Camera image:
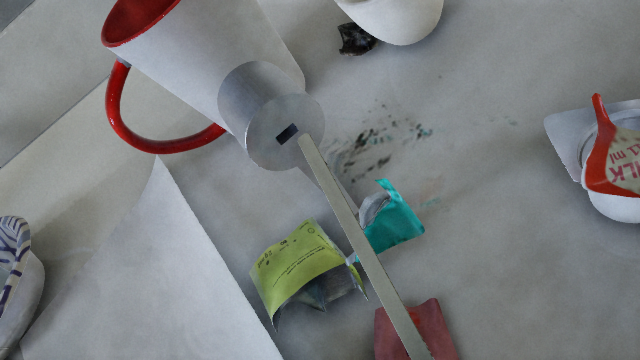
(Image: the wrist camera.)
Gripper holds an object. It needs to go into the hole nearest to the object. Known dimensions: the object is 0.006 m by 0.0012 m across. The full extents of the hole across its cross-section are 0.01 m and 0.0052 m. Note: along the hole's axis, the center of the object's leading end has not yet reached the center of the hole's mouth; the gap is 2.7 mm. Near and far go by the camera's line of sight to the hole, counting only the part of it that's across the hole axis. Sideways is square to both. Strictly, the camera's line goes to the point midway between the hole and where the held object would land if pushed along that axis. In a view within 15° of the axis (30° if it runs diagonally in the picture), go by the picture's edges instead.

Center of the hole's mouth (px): (287, 134)
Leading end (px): (302, 135)
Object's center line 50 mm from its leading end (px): (354, 231)
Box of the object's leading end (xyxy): [296, 131, 308, 140]
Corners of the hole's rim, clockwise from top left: (274, 138), (293, 122), (299, 130), (281, 145)
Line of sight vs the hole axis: 37°
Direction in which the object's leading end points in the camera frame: [-0.39, -0.74, 0.55]
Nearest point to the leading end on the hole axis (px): (289, 137)
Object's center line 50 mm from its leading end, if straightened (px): (365, 203)

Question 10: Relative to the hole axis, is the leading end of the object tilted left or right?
Right

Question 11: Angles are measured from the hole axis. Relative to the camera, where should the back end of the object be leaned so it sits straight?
Toward the camera

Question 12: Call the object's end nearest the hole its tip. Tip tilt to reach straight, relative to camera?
12° away from the camera.

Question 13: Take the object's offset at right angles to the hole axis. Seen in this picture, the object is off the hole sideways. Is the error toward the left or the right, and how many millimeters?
Toward the right, 4.3 mm

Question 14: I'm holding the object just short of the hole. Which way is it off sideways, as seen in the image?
Right.

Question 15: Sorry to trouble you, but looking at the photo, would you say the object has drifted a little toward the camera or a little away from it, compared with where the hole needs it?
away
